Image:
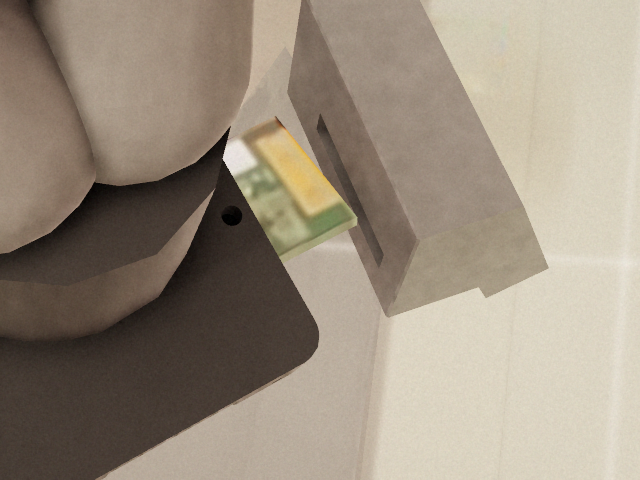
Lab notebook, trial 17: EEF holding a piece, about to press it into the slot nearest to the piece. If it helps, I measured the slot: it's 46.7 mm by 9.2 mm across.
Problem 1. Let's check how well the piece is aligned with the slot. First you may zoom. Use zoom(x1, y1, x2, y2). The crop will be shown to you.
zoom(200, 40, 530, 370)
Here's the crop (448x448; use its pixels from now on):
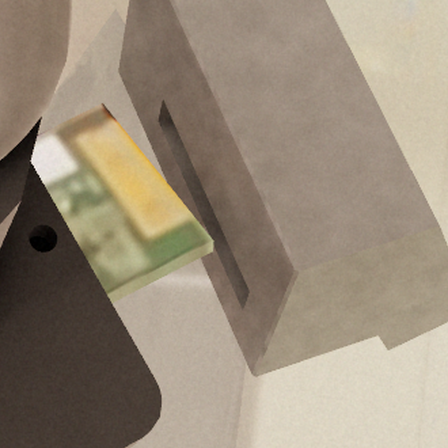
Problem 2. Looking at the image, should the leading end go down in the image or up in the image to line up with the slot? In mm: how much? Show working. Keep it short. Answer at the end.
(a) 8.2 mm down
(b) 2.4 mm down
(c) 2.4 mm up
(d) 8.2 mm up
Leading end at (158, 174), slot at (202, 203)
Gap along the axis ≈ 6.0 mm
Pushed straight in, it lands at (185, 166)
Its miss has a component of 40.0 px up in the image
Scale that way ≈ 4.87 px/mm
Offset = 40.0 / 4.87 = 8.2 mm
Answer: a
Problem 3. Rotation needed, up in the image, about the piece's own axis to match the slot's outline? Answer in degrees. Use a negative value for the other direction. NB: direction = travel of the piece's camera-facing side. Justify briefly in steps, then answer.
Across its leading end, its midline runs from (106, 106) to (213, 246)
Matched to the slot, that would run from (106, 98) to (212, 253)
So it's rolled about 8° up in the image
Answer: -8
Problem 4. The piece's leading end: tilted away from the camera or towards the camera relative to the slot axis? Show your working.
If it were straight, the piece would be seen about 75° from end-on
It's seen about 71° from end-on
Its tail end leans 75 - 71 = 4° towards the camera, so its leading end points away from the camera
Answer: Away
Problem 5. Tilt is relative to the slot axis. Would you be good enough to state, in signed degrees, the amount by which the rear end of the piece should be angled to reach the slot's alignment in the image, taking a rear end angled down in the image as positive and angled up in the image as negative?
-10°
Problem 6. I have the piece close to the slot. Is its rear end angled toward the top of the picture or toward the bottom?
Bottom
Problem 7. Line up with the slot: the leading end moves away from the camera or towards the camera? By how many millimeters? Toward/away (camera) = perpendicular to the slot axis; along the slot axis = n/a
4.1 mm towards
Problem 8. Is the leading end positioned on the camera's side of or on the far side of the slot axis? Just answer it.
Far side
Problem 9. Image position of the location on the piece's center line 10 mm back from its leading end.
(117, 195)
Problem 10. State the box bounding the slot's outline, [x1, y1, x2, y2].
[158, 98, 249, 310]
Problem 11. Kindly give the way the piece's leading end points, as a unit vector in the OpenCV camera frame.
[0.85, -0.45, 0.29]
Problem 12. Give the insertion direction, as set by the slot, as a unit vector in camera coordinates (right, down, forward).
[0.92, -0.29, 0.25]
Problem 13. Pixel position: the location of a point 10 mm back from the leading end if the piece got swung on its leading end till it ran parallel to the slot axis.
(113, 188)
